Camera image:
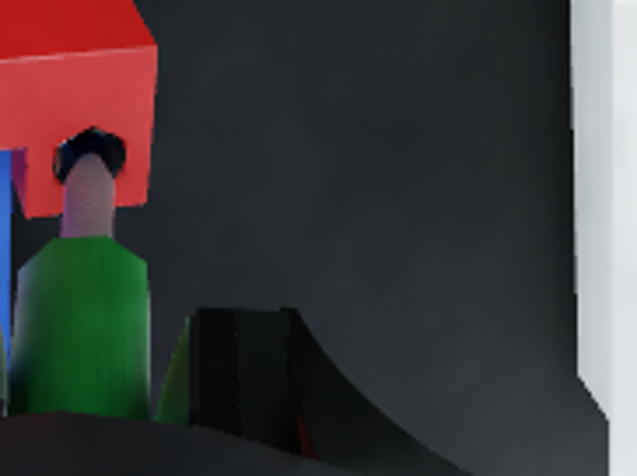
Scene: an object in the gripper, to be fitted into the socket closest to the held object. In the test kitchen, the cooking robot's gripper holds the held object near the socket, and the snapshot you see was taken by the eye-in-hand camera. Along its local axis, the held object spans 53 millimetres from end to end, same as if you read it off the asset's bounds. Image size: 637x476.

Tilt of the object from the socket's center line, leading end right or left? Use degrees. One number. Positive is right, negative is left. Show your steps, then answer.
Leading end at (90, 161)
30 mm back along its center line: (83, 317)
If it were straight, that would be at (157, 315)
The difference has a component of 68.0 px left
At about 9.22 px/mm, that's 68.0 / 9.22 = 7.4 mm
Its back end leans asin(7.4 / 30) = 14° that way, so its leading end points right
So: 14
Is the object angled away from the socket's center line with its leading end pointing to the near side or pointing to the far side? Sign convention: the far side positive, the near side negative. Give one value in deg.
6
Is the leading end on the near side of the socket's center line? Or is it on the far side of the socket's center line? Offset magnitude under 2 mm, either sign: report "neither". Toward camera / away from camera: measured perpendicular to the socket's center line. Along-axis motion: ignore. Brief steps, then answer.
Leading end at (90, 161), socket at (89, 161)
Gap along the axis ≈ 0.3 mm
Pushed straight in, it lands at (89, 160)
Its miss has a component of 0.8 px to the near side
Scale that way ≈ 6.24 px/mm
Offset = 0.8 / 6.24 = 0.1 mm
So: neither
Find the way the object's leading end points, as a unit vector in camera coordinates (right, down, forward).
[-0.09, -0.54, 0.83]
